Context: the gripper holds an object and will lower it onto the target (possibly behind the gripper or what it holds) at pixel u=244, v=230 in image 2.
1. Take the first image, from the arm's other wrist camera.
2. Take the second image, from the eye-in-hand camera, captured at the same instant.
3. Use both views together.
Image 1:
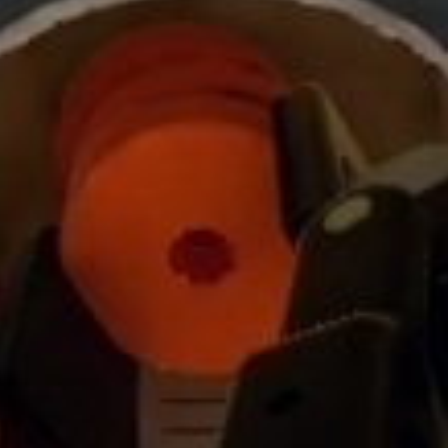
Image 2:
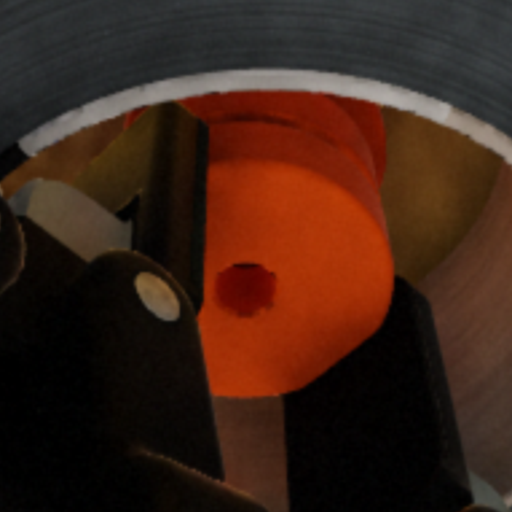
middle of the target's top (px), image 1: (203, 212)
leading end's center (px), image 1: (204, 220)
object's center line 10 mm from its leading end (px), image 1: (203, 256)
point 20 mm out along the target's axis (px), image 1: (211, 286)
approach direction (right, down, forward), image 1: [-0.14, -0.30, 0.94]
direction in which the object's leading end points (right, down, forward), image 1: [-0.08, -0.30, 0.95]
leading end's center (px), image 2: (244, 242)
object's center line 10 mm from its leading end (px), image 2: (245, 290)
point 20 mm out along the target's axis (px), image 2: (248, 335)
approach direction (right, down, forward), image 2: [-0.05, -0.47, 0.88]
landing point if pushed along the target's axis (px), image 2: (244, 230)
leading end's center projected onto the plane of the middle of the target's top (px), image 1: (203, 211)
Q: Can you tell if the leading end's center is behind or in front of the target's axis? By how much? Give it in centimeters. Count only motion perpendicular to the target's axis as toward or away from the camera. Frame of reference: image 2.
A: 0.0 cm
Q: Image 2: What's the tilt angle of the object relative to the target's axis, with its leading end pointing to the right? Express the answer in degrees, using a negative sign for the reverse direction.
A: 1
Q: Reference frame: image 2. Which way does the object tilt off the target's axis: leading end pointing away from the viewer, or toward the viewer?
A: away
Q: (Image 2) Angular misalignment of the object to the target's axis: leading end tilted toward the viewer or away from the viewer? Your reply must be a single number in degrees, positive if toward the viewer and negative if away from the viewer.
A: -3
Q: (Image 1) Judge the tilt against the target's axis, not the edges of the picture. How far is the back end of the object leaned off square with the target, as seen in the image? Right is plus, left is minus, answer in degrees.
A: -3°
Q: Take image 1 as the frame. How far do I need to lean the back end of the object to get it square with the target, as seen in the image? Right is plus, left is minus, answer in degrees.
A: 3°
